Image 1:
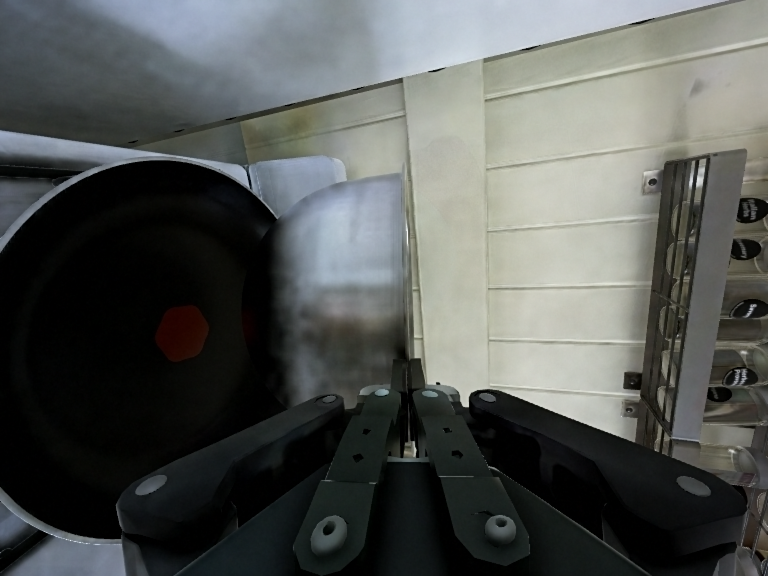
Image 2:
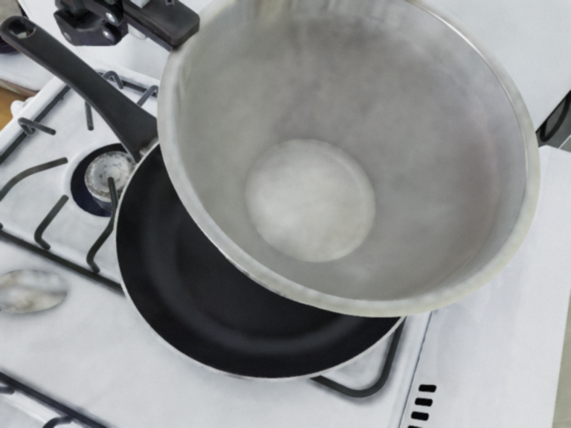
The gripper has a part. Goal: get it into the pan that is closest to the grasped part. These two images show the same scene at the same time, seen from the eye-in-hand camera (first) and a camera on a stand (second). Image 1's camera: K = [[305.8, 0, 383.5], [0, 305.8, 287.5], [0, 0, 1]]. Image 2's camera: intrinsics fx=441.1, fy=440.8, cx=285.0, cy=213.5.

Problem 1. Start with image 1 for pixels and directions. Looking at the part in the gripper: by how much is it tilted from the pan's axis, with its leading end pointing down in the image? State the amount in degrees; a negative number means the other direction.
1

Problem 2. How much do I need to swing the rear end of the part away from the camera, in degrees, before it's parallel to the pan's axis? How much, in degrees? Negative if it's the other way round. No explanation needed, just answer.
-12

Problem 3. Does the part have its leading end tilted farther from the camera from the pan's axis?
no

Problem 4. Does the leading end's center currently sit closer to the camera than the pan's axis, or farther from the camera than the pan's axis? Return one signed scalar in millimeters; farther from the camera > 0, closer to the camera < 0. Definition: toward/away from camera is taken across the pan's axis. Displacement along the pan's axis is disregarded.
21.7

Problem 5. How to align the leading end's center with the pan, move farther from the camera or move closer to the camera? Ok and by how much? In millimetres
closer, 21.7 mm
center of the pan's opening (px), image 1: (223, 333)
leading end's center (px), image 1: (276, 308)
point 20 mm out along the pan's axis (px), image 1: (243, 333)
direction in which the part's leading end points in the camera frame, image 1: [-0.99, 0.03, 0.10]
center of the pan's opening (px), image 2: (273, 216)
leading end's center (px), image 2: (311, 197)
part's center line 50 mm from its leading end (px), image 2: (329, 168)
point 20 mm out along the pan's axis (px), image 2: (273, 204)
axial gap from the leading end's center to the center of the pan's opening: 33.2 mm
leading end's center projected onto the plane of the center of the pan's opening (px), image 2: (308, 217)
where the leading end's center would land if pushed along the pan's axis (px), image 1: (244, 308)
